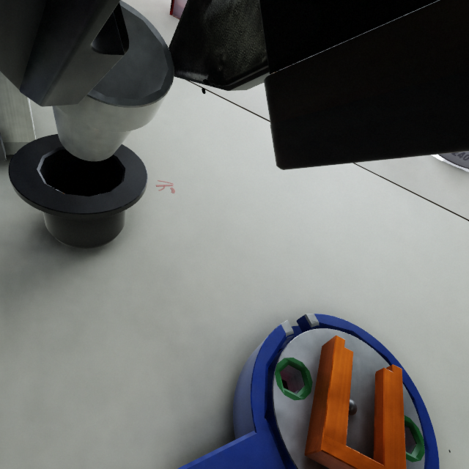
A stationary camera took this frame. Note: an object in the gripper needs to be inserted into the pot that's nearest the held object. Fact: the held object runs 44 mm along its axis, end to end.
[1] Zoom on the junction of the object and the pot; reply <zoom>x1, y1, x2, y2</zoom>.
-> <zoom>0, 0, 260, 260</zoom>
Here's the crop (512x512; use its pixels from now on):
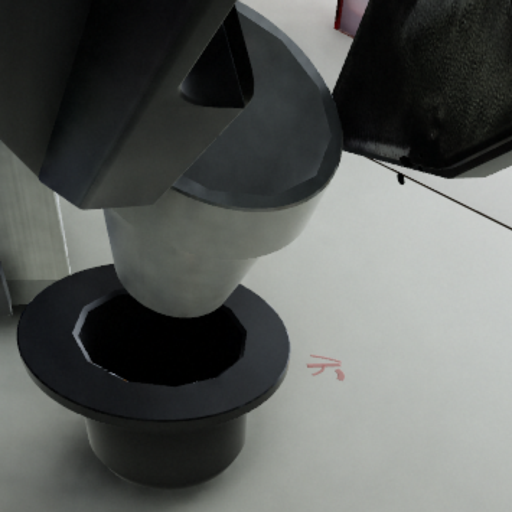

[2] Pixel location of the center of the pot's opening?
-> x=164, y=332

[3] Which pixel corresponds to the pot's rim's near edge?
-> x=167, y=383

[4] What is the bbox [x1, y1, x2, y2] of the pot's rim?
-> [78, 287, 243, 383]

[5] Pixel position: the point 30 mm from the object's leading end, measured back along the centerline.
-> x=201, y=164

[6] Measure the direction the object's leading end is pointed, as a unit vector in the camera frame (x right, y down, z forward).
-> [-0.51, 0.25, 0.82]

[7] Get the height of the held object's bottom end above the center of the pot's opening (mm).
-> 16 mm

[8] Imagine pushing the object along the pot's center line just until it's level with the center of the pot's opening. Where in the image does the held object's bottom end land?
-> x=178, y=337

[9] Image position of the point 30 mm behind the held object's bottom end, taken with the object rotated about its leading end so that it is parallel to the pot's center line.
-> x=168, y=96

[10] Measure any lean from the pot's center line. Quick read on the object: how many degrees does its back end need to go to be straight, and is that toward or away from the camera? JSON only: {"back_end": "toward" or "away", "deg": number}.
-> {"back_end": "away", "deg": 26}

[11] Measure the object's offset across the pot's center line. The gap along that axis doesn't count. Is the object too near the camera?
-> Yes

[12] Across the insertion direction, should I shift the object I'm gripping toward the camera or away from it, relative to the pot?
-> I should shift it away from the camera.

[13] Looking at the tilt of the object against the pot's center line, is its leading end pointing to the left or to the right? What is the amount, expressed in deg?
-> Left, 7°

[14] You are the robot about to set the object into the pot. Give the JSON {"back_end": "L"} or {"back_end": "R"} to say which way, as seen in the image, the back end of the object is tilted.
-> {"back_end": "R"}
